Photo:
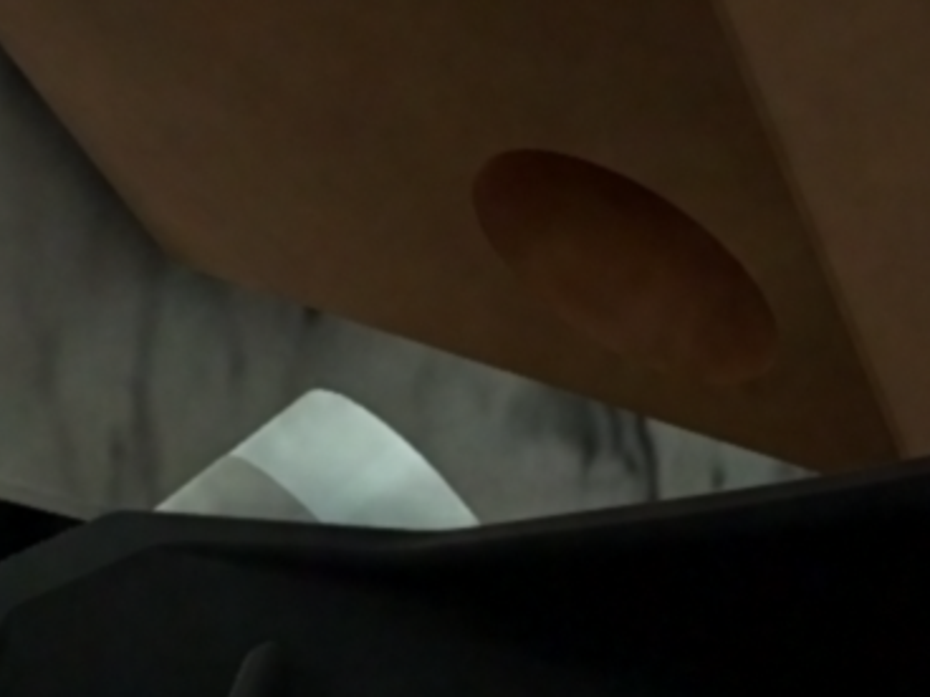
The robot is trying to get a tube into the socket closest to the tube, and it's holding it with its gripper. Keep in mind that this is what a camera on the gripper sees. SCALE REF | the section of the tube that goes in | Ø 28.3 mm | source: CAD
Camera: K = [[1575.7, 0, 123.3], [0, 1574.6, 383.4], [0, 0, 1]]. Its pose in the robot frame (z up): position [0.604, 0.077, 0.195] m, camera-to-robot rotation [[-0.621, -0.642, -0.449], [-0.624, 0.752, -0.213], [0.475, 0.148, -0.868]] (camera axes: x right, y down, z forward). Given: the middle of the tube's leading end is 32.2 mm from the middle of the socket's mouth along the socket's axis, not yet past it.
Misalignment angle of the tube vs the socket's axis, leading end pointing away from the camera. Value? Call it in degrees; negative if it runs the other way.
2

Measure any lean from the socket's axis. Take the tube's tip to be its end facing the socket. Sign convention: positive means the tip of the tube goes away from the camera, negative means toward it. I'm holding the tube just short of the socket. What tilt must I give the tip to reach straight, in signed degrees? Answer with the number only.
-2

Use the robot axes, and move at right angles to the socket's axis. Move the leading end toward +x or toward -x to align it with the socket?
-x

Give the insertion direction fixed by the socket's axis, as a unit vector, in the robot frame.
[0.00, -1.00, 0.00]

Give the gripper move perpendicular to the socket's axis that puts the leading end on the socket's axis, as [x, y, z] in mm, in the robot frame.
[-4.9, 0.0, -5.3]

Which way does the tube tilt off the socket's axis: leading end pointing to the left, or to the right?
Right

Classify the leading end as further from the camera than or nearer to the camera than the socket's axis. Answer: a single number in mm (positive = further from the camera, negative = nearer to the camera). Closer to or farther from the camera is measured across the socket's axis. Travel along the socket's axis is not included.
-7.2

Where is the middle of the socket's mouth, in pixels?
(617, 270)

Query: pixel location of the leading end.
(414, 528)

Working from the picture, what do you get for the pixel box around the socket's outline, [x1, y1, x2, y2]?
[472, 149, 778, 383]

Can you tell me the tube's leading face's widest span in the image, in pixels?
352

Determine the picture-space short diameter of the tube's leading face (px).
98

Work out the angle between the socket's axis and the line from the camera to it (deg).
64

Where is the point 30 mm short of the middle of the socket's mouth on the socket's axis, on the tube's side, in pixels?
(421, 529)

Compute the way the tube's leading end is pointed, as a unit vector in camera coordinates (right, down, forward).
[0.79, -0.59, 0.20]

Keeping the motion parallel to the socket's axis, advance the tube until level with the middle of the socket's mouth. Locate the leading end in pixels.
(635, 237)
